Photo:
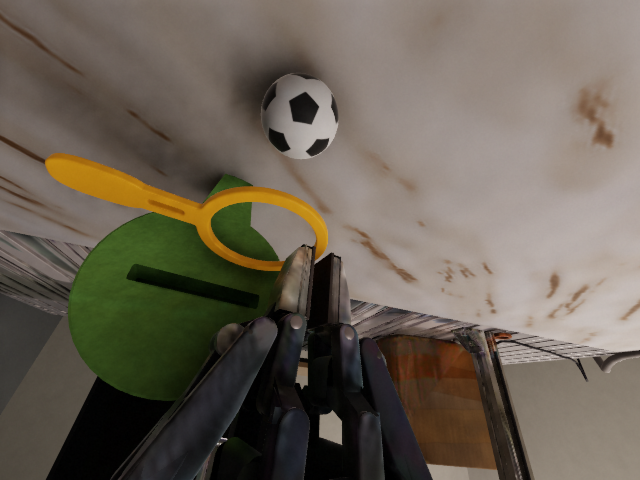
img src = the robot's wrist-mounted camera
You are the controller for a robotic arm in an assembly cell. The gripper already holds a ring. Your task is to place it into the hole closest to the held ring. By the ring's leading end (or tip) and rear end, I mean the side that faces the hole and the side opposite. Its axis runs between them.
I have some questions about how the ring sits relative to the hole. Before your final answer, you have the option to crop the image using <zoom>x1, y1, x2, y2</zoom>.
<zoom>90, 120, 400, 430</zoom>
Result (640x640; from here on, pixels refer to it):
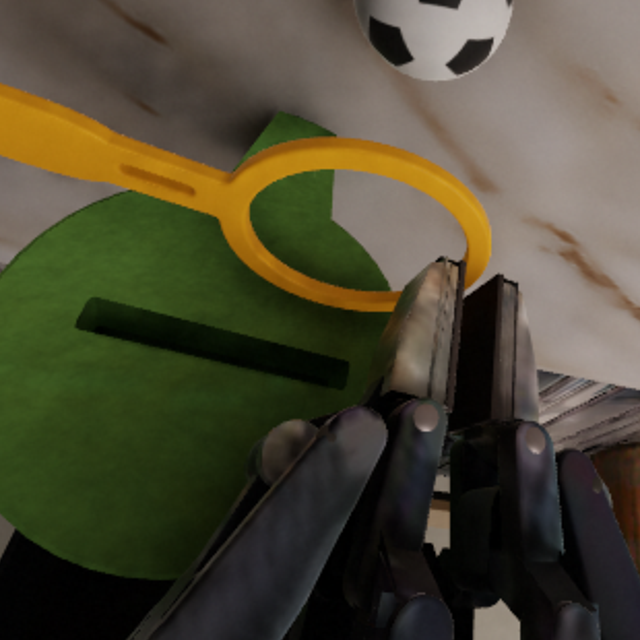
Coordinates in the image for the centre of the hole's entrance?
x=226, y=346
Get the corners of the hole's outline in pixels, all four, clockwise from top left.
x=90, y=295, x=351, y=362, x=344, y=391, x=72, y=328
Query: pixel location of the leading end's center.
x=321, y=298
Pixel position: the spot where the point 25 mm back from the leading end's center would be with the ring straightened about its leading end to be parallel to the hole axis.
x=349, y=261
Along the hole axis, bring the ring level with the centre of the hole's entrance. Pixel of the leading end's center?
x=319, y=302
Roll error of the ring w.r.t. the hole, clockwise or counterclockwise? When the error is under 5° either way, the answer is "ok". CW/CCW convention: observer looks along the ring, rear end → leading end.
ok
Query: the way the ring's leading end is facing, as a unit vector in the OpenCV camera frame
[-0.50, 0.50, 0.71]
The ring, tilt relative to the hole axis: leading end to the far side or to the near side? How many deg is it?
5° to the near side
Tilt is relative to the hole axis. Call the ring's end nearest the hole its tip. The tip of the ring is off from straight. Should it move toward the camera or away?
away
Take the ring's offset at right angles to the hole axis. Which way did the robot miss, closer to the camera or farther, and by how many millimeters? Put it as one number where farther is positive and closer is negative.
+22.1 mm
